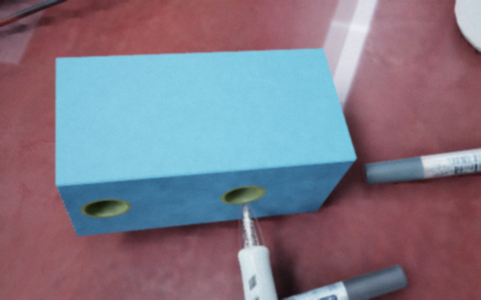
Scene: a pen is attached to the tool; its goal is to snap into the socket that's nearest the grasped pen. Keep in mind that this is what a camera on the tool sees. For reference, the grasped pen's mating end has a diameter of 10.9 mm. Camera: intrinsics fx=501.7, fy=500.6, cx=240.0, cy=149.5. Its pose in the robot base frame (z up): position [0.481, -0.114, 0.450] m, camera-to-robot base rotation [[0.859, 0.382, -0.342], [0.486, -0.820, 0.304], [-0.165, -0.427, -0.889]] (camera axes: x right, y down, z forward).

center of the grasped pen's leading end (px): [244, 203]
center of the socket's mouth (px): [243, 195]
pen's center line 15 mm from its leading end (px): [251, 243]
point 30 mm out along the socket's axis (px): [258, 279]
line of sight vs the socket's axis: 68 degrees
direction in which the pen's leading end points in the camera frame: [-0.16, -0.89, 0.42]
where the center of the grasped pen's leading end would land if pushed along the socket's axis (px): [244, 200]
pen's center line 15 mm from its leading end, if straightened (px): [252, 243]
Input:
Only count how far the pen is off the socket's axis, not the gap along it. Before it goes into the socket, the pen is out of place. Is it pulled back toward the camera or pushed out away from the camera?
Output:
Pushed out
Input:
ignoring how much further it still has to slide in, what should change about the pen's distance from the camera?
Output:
make it closer
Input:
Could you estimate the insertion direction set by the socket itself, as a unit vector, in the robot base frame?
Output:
[-0.63, 0.78, 0.00]
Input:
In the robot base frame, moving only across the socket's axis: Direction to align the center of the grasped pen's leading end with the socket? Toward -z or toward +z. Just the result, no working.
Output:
+z
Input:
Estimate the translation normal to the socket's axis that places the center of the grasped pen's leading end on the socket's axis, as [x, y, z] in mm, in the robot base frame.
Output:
[0.3, 0.2, 4.5]
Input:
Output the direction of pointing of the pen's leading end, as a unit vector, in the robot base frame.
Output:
[-0.62, 0.78, 0.04]
